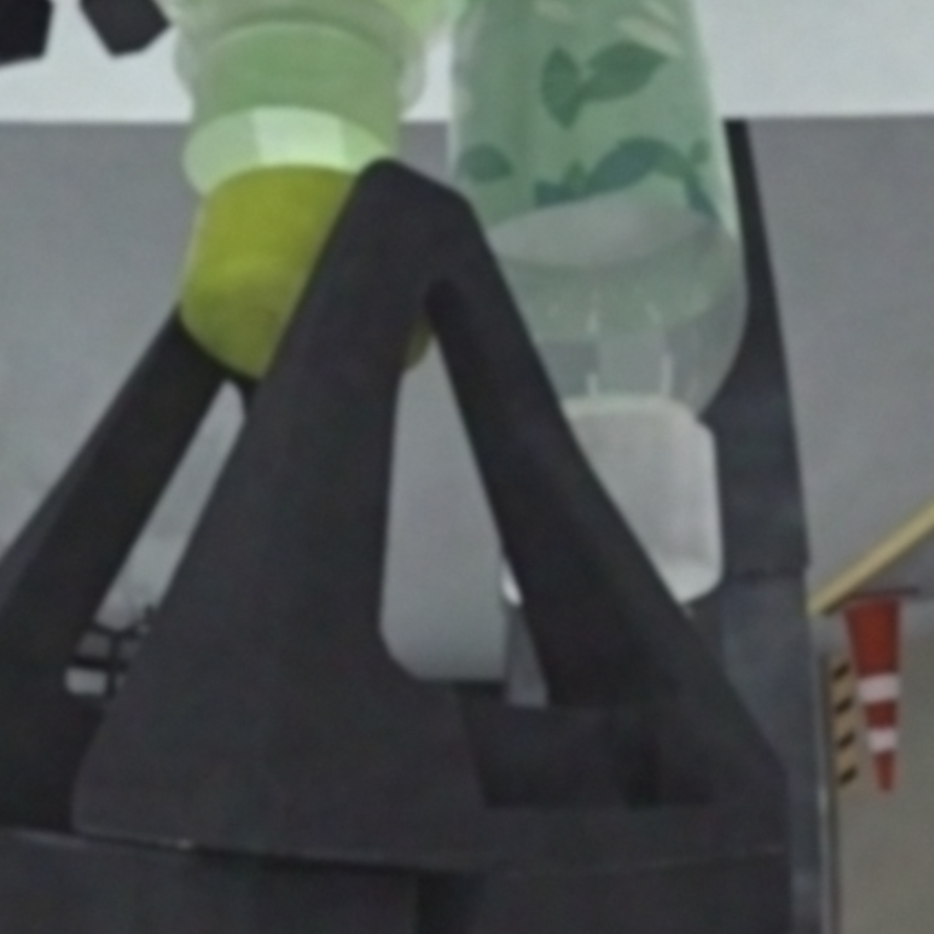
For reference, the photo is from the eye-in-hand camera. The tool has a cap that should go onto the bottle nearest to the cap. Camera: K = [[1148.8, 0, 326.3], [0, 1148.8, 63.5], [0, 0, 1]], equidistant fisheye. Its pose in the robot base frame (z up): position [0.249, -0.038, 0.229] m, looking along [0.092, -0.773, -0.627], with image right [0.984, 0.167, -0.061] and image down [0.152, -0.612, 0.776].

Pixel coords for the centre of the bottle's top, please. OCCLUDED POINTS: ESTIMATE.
[289, 171]
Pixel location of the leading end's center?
[320, 239]
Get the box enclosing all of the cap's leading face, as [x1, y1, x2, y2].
[198, 163, 443, 302]
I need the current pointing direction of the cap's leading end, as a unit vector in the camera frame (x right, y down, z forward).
[0.14, -0.74, 0.66]
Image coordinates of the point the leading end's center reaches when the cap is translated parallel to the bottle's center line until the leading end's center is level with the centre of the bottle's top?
[323, 198]
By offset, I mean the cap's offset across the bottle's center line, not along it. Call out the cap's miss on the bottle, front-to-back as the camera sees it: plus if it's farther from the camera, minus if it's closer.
+5 mm
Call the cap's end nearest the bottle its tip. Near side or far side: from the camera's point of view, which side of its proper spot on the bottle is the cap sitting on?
Far side
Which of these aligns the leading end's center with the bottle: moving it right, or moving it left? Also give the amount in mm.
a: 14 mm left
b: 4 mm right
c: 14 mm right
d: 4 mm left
d
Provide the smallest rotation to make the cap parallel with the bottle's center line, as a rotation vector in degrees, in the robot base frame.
[2, 5, 0]
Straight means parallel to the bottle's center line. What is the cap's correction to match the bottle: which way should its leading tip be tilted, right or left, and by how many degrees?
Left, 5 degrees
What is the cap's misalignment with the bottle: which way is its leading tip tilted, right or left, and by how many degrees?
Right, 5 degrees
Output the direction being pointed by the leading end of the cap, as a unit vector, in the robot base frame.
[0.09, -0.04, -1.00]
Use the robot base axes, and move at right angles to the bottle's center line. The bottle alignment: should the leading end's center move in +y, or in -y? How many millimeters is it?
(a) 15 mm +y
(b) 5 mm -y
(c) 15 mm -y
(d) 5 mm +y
d
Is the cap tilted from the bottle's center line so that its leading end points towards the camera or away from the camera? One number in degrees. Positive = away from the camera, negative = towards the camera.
+3
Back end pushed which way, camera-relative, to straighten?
Away from the camera.
